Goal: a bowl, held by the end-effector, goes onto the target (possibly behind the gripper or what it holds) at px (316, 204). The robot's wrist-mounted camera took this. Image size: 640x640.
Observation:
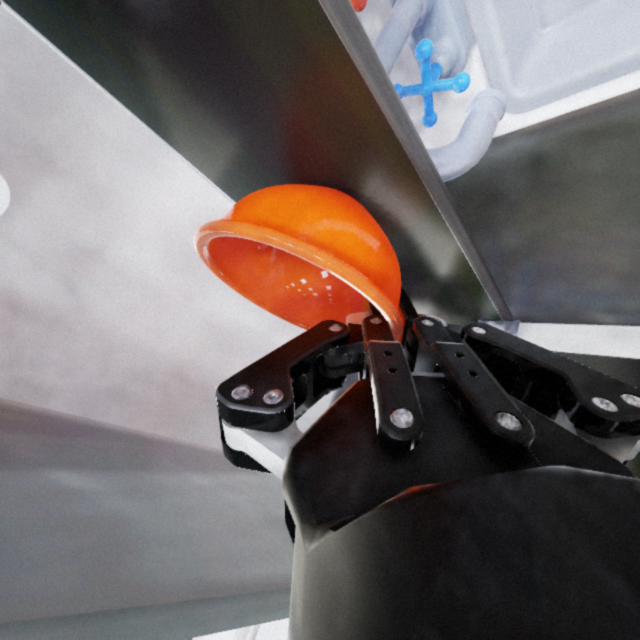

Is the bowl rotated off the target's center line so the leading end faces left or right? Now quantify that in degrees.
right, 1°
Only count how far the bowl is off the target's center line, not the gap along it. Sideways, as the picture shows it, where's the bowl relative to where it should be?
Too far right
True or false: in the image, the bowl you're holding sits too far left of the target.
False
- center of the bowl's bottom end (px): (334, 219)
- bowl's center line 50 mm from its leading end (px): (296, 297)
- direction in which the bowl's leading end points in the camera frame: [0.40, -0.88, 0.26]
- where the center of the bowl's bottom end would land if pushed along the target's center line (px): (336, 215)
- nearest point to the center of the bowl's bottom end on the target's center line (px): (314, 208)
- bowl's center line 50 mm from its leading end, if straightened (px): (297, 297)
